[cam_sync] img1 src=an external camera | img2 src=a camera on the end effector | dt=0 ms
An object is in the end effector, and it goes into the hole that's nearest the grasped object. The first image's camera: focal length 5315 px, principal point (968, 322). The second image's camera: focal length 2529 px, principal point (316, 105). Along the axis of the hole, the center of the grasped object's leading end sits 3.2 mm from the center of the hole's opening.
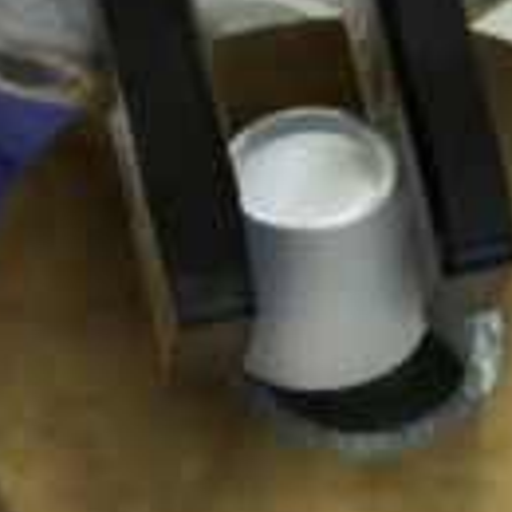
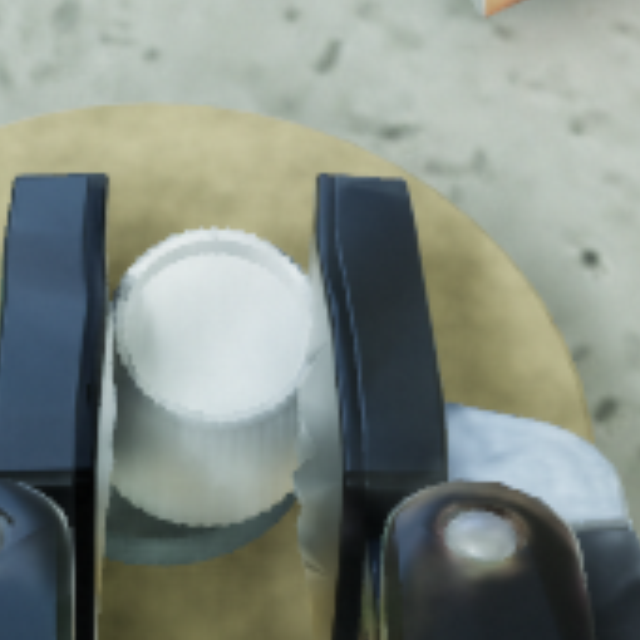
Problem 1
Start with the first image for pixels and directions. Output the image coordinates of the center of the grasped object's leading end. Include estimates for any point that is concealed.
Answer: (322, 319)
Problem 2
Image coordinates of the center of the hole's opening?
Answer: (361, 336)
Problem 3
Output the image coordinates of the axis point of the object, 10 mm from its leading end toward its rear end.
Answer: (316, 235)
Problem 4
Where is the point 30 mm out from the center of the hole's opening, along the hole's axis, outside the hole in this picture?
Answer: (362, 143)
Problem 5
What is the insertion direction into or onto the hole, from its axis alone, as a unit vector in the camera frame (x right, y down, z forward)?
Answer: [-0.10, 0.53, 0.84]
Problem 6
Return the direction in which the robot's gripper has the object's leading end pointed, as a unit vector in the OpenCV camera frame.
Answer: [-0.03, 0.71, 0.70]
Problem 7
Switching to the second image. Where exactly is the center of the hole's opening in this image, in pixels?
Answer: (161, 432)
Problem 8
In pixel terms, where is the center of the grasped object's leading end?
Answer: (204, 416)
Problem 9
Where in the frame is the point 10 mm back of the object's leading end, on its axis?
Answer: (210, 371)
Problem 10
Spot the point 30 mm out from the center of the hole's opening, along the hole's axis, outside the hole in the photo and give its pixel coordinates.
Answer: (173, 197)
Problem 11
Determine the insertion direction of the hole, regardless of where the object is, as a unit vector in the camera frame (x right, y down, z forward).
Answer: [-0.07, 0.65, 0.76]
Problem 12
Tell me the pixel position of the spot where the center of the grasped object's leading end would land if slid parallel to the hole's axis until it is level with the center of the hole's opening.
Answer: (203, 439)
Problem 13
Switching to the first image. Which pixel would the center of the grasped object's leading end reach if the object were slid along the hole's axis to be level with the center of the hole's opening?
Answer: (322, 338)
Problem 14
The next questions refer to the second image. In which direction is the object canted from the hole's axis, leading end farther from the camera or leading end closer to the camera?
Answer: farther
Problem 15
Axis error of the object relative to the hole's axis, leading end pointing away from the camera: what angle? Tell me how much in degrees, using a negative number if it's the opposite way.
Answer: 14
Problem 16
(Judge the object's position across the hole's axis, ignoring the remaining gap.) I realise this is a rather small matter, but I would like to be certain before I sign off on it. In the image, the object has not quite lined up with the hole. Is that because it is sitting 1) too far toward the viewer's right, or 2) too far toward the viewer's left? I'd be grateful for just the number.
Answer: 1
